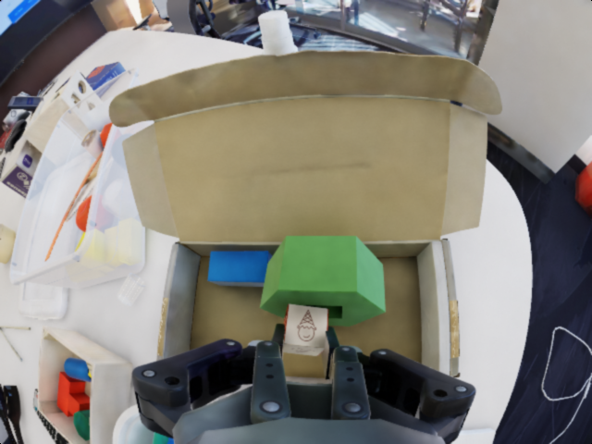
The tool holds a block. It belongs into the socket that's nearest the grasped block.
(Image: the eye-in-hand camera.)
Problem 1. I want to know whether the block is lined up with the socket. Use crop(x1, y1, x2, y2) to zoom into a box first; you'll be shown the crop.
crop(220, 240, 370, 390)
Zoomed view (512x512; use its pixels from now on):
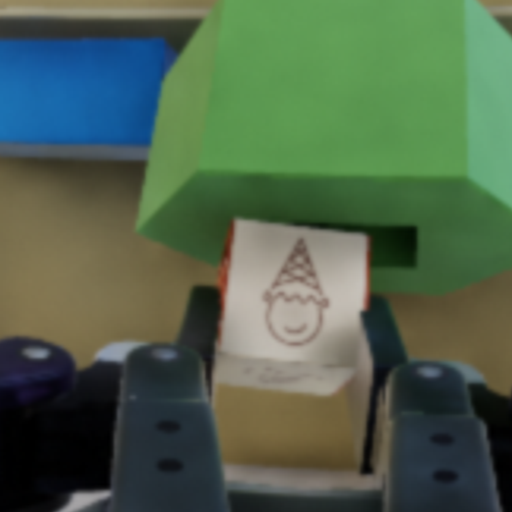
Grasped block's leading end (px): [291, 250]
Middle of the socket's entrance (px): [345, 246]
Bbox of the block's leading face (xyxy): [219, 216, 371, 278]
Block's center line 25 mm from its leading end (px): [280, 364]
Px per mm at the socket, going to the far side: 1.4
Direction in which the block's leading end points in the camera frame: [0.10, -0.75, 0.65]
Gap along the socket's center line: 0.2 cm
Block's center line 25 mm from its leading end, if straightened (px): [279, 366]
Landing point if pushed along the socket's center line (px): [292, 239]
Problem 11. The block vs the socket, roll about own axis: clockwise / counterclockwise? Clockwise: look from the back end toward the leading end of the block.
Clockwise
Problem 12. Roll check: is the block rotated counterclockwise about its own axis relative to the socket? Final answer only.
No
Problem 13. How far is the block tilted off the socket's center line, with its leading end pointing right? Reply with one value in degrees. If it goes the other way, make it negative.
-1
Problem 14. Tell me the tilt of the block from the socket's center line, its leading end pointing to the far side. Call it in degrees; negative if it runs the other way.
4
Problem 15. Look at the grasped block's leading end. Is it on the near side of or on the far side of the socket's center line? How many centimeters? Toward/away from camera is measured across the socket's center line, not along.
Can't tell exactly from this view: somewhere between 0.4 cm to the near side and 0.7 cm to the far side. A closer look or another angle would help.
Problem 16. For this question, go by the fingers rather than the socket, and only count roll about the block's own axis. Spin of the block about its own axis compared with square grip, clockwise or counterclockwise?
Clockwise
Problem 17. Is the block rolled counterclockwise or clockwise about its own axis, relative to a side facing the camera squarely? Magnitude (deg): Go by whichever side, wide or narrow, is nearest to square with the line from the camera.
Clockwise, 7 deg
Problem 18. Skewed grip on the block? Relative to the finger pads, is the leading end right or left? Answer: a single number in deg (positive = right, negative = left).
1
